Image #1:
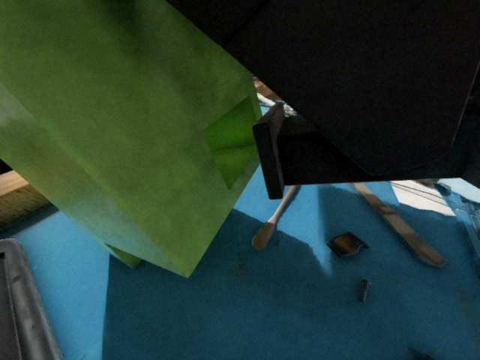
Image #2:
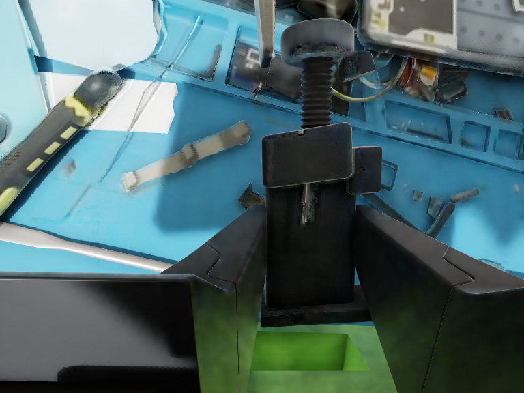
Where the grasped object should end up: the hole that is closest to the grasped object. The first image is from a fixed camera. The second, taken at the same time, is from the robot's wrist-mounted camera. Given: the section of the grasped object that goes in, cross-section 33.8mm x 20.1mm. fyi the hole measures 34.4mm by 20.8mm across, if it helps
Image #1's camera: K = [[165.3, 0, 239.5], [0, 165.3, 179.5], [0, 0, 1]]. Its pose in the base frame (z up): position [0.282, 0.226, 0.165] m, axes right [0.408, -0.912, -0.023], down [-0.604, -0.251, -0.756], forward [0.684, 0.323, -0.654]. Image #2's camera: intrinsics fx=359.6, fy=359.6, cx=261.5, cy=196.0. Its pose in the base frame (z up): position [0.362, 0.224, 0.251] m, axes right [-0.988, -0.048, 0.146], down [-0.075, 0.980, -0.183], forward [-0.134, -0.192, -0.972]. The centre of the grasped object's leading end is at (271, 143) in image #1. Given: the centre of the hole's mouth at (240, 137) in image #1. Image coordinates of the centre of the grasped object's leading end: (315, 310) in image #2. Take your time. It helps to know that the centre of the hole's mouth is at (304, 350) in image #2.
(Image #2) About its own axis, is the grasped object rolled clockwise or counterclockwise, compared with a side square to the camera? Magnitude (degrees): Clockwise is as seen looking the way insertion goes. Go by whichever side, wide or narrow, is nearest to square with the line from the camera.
counterclockwise, 7.4°
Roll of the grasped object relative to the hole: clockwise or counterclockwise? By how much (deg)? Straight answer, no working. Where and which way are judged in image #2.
clockwise, 6.7°
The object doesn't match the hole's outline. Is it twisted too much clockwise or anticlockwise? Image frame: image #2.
clockwise
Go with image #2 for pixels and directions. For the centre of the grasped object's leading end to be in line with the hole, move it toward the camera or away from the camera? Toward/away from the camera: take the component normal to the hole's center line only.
toward
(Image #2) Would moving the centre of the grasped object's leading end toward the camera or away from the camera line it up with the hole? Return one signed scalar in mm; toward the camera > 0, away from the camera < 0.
3.3
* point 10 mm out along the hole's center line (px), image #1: (267, 132)
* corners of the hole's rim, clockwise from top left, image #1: (199, 128), (250, 95), (263, 142), (229, 191)
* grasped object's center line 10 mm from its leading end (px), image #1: (305, 137)
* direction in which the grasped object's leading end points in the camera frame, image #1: [-0.91, 0.08, 0.41]
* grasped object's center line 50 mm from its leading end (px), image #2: (311, 145)
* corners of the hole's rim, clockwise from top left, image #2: (245, 330), (347, 333), (372, 372), (250, 370)
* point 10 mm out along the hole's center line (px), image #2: (308, 319)
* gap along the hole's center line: 11.7 mm
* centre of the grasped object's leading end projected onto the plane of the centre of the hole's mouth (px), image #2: (311, 345)
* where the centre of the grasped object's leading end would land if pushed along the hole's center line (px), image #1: (239, 147)
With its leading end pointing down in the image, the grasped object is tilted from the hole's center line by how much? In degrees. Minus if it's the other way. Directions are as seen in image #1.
1.3
